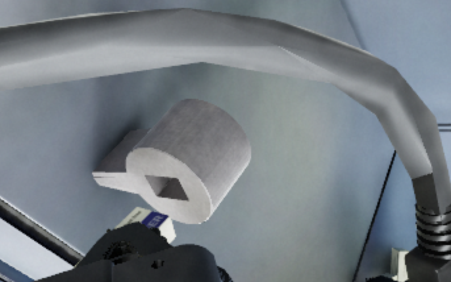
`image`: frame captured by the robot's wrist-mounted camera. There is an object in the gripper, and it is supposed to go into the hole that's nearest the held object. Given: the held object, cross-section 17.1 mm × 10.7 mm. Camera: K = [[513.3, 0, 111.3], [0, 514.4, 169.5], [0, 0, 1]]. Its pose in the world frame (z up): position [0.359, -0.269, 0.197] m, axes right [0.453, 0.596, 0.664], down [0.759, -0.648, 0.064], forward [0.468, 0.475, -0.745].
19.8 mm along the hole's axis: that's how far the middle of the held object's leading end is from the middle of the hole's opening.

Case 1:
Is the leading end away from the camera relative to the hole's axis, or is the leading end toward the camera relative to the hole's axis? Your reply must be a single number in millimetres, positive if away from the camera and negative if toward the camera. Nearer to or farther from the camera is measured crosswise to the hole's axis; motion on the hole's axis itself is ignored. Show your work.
Leading end at x=156, y=221, hole at x=166, y=187
Gap along the axis ≈ 19.8 mm
Pushed straight in, it lands at x=182, y=187
Its miss has a component of 10.1 px toward the camera
Scale that way ≈ 1.24 px/mm
Offset = 10.1 / 1.24 = 8.1 mm
Answer: -8.1
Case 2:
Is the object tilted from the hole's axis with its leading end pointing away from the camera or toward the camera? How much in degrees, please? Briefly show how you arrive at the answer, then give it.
If it were straight, the object would be seen about 63° from end-on
It's seen about 57° from end-on
Its rear end leans 63 - 57 = 6° toward the camera, so its leading end points away from the camera
Answer: Away, 6 deg
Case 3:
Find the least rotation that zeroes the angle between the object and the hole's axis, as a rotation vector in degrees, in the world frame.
[2, 0, 8]
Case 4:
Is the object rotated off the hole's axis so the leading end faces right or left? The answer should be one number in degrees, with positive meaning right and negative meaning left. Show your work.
Leading end at x=156, y=221
10 mm back along its center line: x=141, y=236
If it were straight, that would be at x=142, y=239
The difference has a component of 2.3 px left
At about 2.61 px/mm, that's 2.3 / 2.61 = 0.9 mm
Its rear end leans asin(0.9 / 10) = 5° that way, so its leading end points right
Answer: 5
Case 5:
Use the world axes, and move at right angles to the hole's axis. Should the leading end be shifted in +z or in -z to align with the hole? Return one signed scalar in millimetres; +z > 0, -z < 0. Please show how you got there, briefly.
Move right ≈ -5.3 mm, along [0.77, 0.00, 0.64]
Move away from the camera ≈ 8.2 mm, along [0.64, 0.00, -0.77]
z: -5.3 × 0.64 + 8.2 × -0.77 = -9.7 mm
Answer: -9.7
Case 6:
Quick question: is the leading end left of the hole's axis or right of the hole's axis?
Right
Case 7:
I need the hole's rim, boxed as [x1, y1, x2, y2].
[144, 174, 189, 201]
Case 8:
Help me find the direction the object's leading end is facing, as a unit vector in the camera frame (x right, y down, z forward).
[0.63, -0.54, 0.55]
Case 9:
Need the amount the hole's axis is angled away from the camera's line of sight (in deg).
59 deg
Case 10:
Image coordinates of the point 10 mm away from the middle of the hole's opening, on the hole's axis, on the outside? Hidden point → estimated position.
x=153, y=203
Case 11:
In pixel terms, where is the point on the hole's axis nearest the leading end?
x=140, y=219
